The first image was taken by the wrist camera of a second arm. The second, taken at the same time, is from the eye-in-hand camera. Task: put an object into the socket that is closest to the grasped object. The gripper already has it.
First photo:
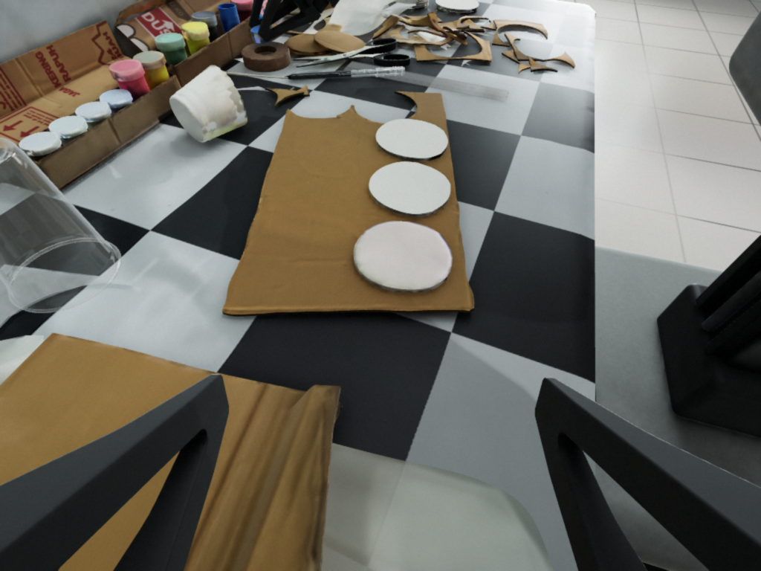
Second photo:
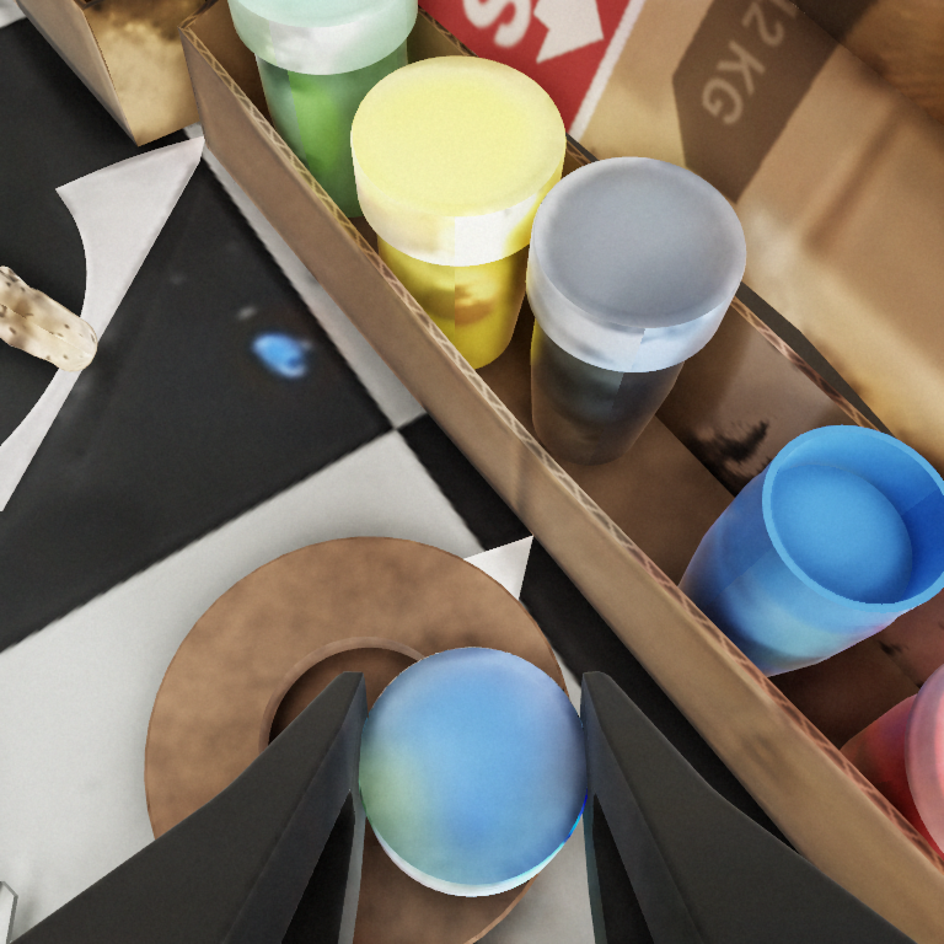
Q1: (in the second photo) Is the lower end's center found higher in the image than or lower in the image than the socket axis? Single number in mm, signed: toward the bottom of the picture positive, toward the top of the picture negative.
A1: +6.3
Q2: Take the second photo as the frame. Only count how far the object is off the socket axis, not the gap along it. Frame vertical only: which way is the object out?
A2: Toward the bottom
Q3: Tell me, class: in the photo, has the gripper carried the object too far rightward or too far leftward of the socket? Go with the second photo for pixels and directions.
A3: It has carried it too far rightward.
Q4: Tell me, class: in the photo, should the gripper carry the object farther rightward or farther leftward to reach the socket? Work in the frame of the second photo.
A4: It should carry it farther leftward.
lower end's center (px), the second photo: (471, 778)
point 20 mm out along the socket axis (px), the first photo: (262, 33)
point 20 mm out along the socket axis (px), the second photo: (347, 715)
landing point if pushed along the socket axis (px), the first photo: (265, 45)
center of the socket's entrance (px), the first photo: (265, 50)
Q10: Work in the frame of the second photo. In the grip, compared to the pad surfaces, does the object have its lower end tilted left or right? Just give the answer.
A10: left
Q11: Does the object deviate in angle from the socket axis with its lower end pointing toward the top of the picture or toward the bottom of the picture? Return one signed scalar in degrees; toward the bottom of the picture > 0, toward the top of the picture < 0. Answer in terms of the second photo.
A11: +6
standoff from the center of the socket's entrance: 8.1 mm
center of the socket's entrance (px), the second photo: (361, 737)
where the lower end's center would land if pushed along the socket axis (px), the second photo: (470, 783)
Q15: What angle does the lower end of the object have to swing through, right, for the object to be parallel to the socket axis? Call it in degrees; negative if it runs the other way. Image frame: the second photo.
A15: 0
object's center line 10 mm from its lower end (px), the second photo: (473, 761)
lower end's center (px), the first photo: (263, 38)
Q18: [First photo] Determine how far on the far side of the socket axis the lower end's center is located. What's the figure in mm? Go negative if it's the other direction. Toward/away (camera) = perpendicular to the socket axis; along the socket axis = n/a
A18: +16.8
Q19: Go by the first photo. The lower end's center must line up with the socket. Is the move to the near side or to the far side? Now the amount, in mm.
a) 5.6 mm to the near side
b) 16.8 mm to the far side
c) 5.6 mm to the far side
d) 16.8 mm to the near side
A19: d
